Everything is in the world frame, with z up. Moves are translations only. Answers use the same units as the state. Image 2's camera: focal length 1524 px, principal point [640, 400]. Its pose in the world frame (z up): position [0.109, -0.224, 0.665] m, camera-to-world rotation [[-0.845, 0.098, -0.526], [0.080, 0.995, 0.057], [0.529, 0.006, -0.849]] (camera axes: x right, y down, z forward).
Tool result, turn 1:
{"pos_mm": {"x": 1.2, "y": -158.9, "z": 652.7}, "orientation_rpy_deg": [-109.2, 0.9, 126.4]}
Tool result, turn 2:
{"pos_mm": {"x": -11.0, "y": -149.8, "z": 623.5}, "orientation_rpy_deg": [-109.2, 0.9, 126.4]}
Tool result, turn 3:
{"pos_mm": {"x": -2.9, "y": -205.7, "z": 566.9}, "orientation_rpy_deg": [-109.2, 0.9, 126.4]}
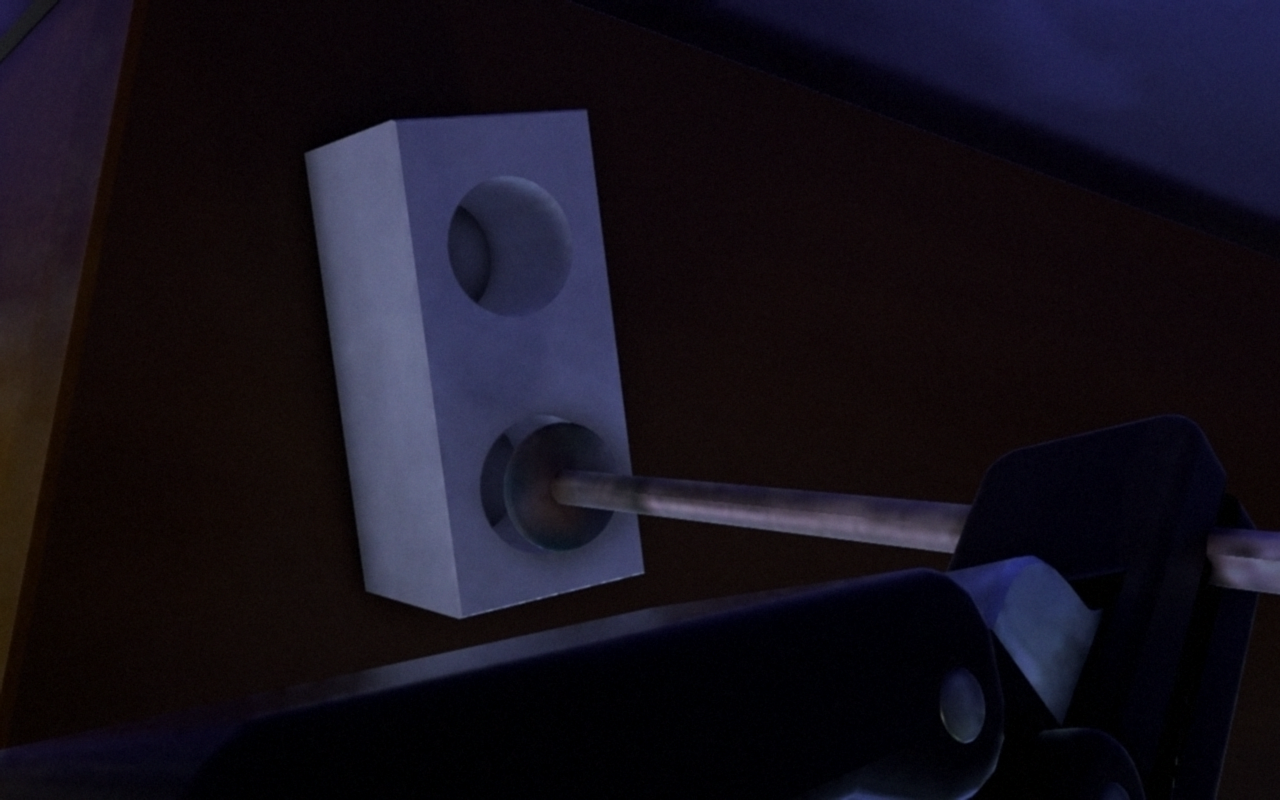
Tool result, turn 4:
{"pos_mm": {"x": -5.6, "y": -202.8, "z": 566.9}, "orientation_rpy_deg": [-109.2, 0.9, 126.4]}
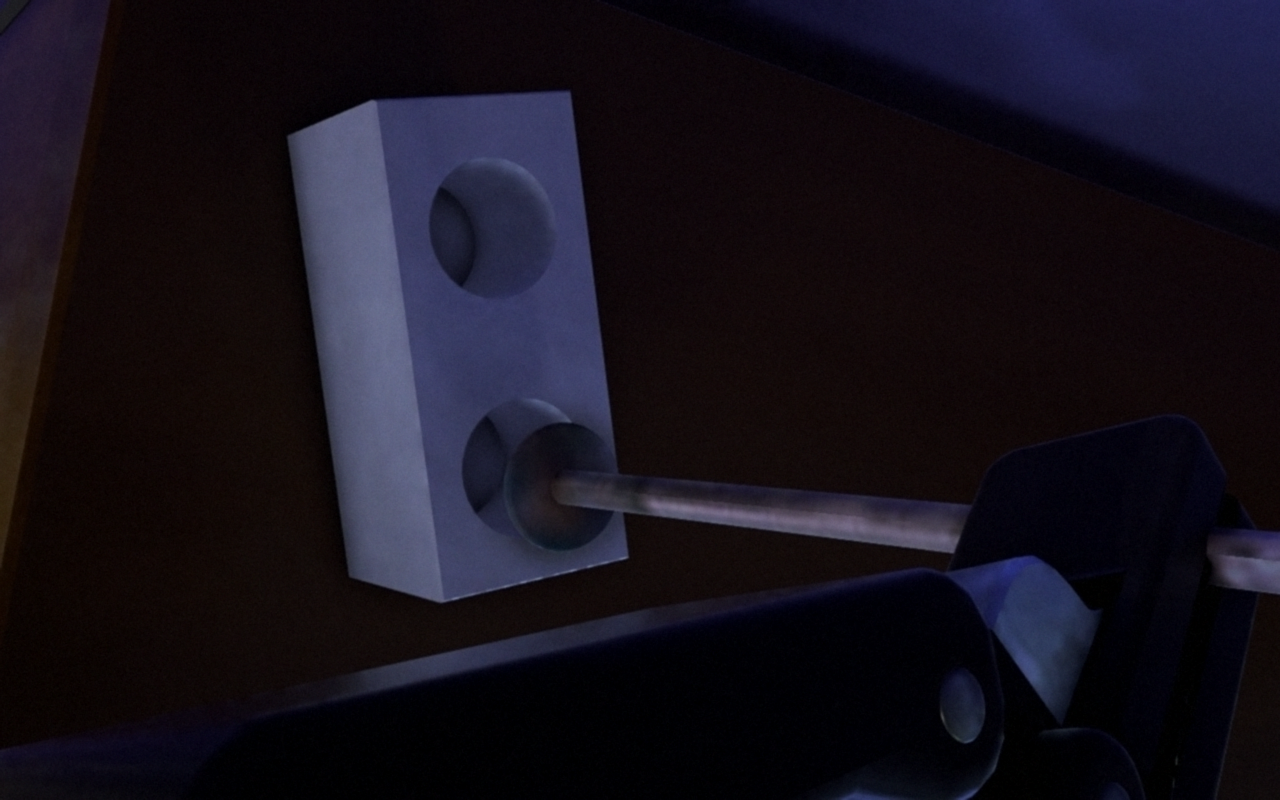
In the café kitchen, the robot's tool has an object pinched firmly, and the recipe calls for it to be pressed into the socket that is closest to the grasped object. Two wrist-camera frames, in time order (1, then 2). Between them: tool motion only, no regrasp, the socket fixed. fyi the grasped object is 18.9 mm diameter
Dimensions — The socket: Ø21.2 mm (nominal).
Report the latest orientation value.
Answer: [-109.2, 0.9, 126.4]
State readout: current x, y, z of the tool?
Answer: {"x": -5.6, "y": -202.8, "z": 566.9}
